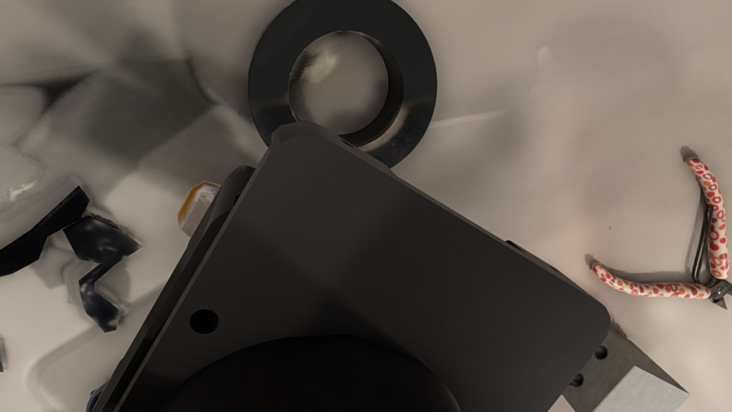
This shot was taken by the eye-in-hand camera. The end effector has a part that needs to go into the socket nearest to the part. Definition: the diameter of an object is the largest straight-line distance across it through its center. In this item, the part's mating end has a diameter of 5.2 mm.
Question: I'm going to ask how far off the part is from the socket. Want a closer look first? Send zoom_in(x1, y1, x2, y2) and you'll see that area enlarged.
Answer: zoom_in(540, 312, 640, 412)
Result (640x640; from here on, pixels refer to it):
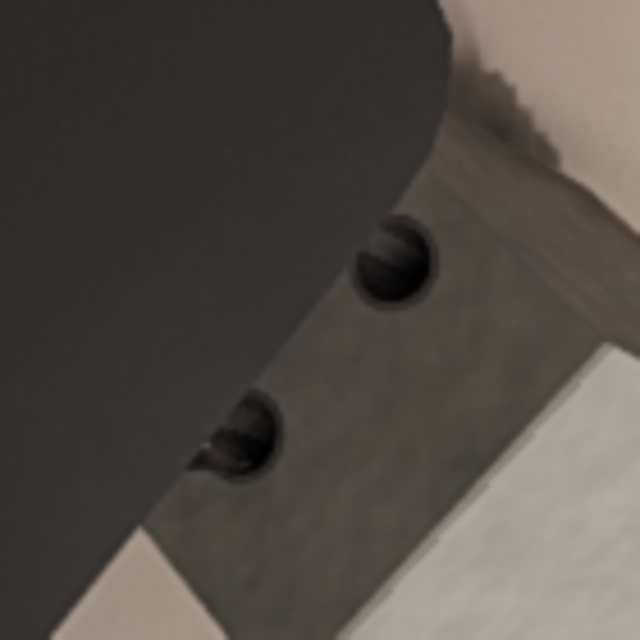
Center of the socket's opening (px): [241, 435]
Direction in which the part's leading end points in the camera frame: [0.81, 0.44, 0.38]
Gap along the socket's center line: 3 mm
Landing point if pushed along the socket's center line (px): [267, 472]

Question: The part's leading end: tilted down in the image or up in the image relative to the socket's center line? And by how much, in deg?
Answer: 0°

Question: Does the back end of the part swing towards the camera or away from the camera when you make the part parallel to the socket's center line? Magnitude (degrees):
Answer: 0°

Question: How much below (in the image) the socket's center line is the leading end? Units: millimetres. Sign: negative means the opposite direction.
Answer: 2

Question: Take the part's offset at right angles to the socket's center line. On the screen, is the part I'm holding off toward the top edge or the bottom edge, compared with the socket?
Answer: bottom

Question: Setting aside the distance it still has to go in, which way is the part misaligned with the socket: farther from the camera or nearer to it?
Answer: Nearer

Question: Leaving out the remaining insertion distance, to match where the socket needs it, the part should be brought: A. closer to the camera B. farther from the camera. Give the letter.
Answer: B
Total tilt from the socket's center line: 0°
